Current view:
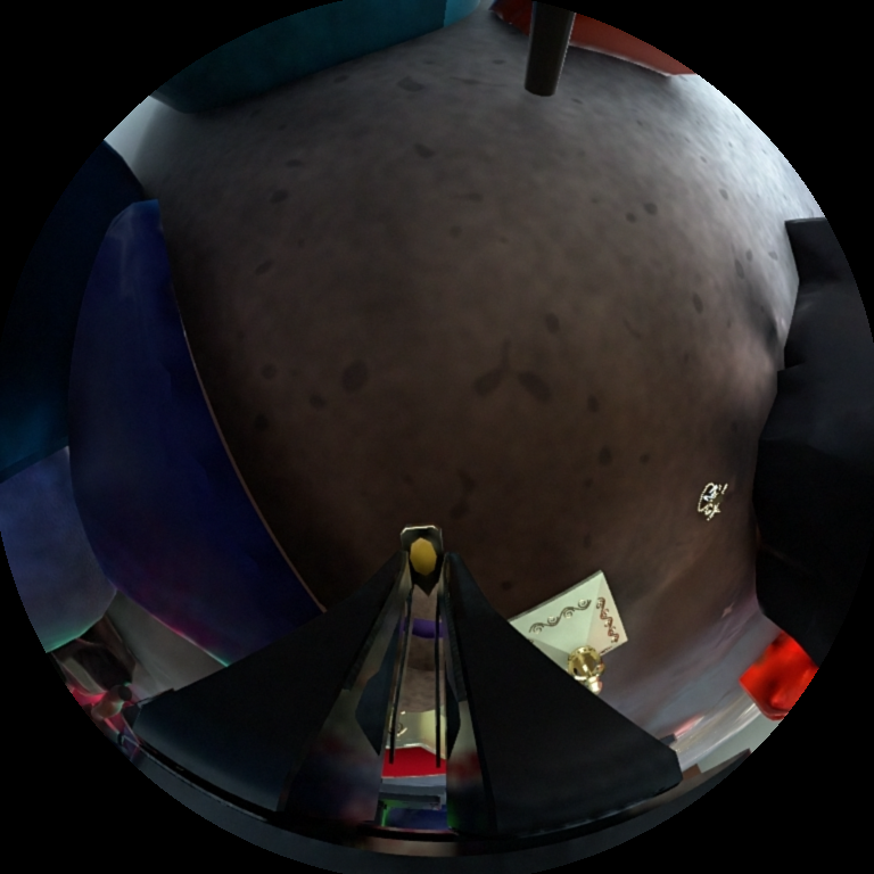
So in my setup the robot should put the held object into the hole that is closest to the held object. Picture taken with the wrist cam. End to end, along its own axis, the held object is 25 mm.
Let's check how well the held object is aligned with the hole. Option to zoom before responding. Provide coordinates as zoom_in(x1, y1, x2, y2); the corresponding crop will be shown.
zoom_in(290, 470, 510, 690)
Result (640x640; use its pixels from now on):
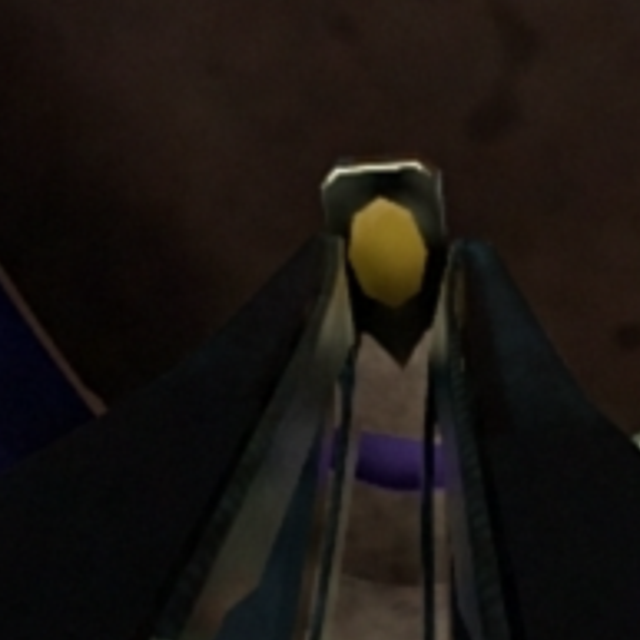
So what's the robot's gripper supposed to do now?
Swing the held object's back end 17 degrees right and 5 degrees towards the camera, pivoting on its leading end. Move the held object 7.5 mm away from the camera. Then push it straight in.
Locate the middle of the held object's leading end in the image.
(403, 365)
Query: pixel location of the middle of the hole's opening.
(393, 463)
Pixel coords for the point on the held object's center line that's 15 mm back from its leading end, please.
(388, 248)
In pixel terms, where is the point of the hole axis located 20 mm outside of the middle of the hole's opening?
(422, 357)
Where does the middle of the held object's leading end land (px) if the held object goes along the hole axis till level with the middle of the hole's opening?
(368, 500)
